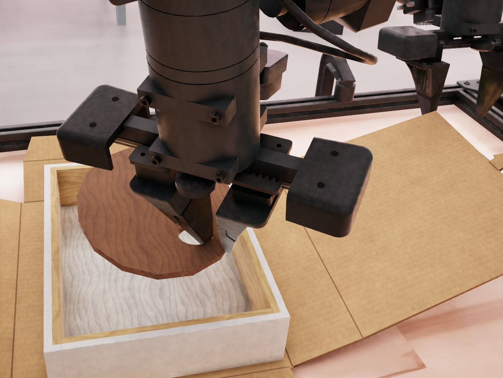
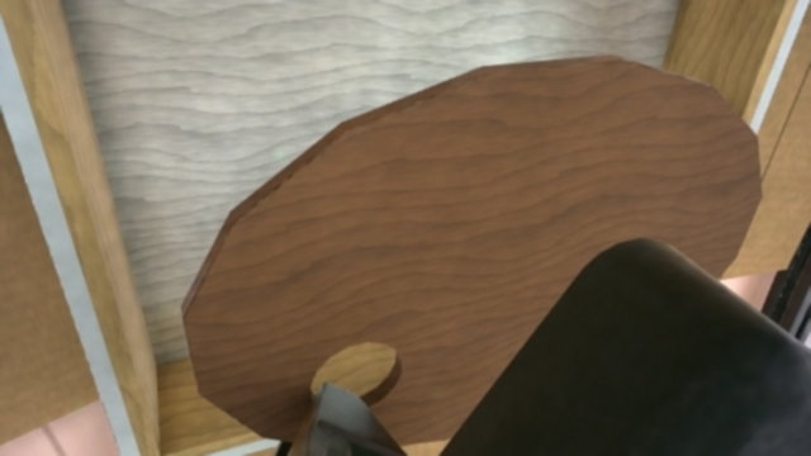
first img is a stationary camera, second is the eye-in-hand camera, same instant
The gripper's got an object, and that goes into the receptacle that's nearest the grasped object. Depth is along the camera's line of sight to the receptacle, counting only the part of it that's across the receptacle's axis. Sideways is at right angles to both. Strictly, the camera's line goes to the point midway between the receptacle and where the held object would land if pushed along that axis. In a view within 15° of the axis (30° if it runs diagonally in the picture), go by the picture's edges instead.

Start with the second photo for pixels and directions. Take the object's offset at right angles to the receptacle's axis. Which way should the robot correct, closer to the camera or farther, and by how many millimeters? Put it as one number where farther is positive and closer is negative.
-6.1 mm

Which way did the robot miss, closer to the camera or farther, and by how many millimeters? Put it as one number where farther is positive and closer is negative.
+6.1 mm
